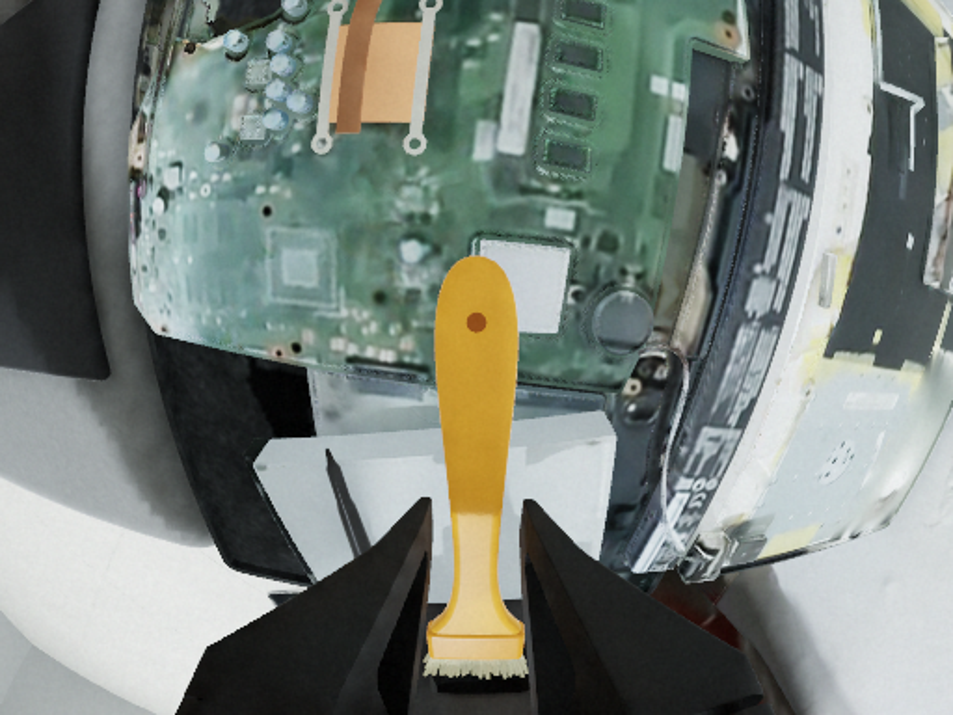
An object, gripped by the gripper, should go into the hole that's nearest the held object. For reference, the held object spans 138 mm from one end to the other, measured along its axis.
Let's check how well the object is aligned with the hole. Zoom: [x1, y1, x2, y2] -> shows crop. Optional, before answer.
[160, 195, 680, 715]
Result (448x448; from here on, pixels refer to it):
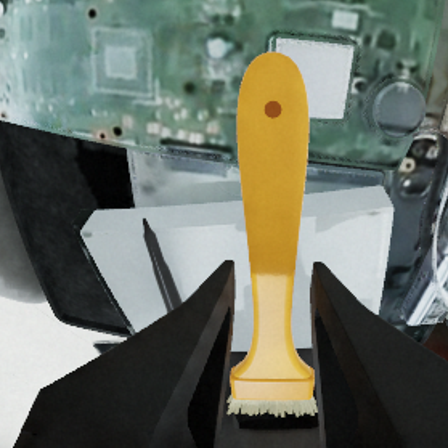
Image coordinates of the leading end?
[272, 410]
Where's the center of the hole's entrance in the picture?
[279, 418]
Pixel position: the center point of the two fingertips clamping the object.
[273, 275]
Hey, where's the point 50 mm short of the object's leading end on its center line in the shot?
[272, 327]
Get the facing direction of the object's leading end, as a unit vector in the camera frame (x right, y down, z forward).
[0.00, 0.98, 0.20]
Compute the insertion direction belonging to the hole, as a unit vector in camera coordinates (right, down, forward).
[0.10, 0.91, 0.40]
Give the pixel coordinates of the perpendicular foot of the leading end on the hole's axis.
[277, 413]
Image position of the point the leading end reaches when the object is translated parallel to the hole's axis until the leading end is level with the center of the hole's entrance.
[273, 415]
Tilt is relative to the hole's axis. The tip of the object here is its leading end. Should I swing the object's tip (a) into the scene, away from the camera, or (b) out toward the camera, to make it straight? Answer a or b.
a
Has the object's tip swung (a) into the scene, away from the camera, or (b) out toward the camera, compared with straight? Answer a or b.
b
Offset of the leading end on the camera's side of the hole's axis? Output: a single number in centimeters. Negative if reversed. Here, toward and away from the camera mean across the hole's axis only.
-0.20
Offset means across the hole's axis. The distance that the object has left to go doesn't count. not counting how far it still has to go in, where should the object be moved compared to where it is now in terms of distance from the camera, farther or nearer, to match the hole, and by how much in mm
nearer, 2.0 mm
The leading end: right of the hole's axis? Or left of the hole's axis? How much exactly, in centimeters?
Left, 0.19 cm
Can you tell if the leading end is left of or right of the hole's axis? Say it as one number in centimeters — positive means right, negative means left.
-0.19
